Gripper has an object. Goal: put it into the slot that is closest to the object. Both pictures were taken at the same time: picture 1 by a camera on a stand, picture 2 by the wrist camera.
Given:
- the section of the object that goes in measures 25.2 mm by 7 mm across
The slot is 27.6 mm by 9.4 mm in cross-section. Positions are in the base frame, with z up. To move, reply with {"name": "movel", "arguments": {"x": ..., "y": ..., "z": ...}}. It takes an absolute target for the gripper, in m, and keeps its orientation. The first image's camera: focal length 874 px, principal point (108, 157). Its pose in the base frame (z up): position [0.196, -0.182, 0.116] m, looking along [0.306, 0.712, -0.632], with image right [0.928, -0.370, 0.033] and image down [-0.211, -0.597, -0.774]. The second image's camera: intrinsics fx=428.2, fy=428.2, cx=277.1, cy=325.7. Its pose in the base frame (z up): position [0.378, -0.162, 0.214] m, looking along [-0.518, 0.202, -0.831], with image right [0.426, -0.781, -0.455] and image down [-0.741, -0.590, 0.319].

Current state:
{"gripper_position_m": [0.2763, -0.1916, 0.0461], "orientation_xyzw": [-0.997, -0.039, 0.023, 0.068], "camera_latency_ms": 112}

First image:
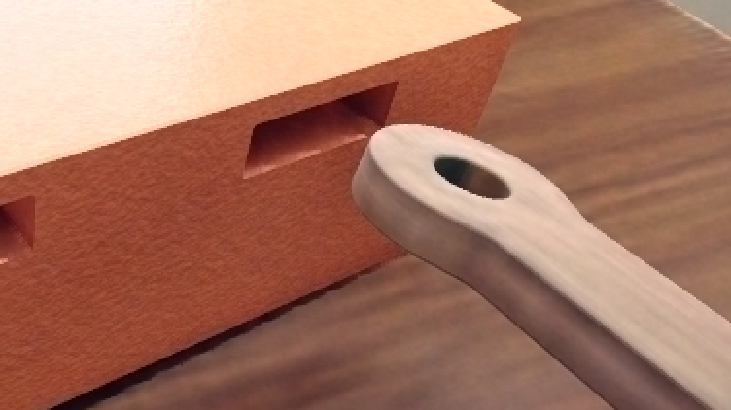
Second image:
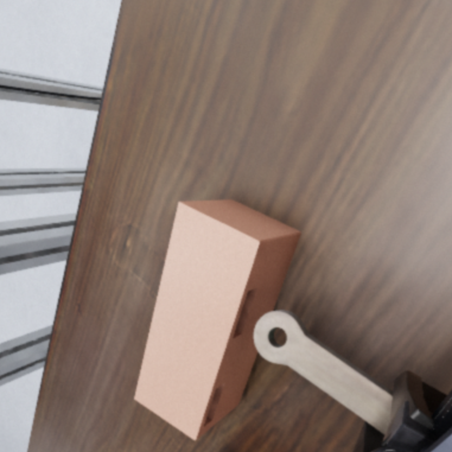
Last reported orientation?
[-0.997, -0.039, 0.023, 0.068]
